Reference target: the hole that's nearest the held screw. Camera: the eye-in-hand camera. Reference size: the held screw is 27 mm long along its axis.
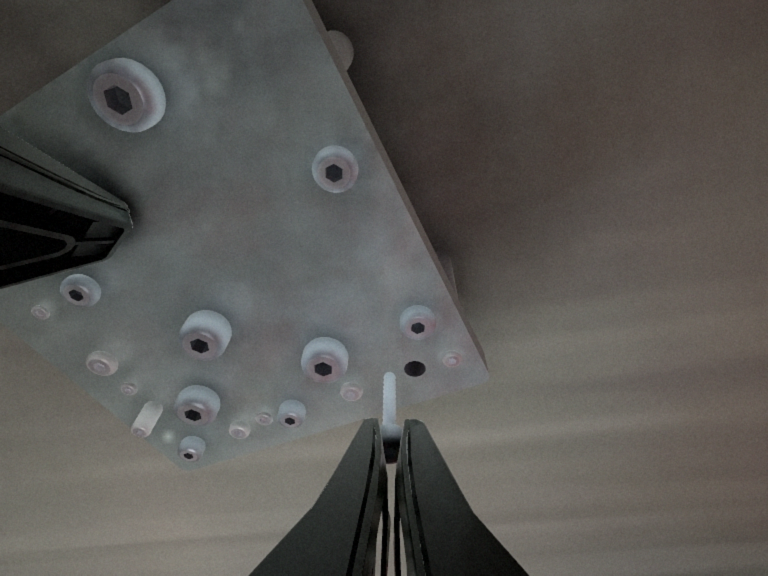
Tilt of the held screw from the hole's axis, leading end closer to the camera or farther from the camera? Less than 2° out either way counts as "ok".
Farther
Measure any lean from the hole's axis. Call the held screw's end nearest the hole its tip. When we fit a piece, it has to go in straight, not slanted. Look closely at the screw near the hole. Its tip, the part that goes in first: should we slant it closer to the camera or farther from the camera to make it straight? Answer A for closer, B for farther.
A
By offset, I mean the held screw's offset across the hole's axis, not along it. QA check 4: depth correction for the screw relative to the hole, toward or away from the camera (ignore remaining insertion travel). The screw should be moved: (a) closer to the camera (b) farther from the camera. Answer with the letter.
b
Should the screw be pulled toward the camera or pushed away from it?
pushed
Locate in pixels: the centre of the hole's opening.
[414, 368]
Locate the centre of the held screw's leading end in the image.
[389, 375]
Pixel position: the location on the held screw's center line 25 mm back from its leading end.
[389, 444]
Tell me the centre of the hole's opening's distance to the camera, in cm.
12.9 cm
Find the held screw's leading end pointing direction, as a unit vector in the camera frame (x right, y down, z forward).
[0.01, -0.43, 0.90]
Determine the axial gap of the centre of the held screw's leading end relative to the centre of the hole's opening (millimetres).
5.2 mm
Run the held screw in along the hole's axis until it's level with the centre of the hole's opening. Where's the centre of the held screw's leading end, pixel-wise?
[389, 362]
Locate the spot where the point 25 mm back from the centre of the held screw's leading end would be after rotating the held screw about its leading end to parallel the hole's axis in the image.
[387, 456]
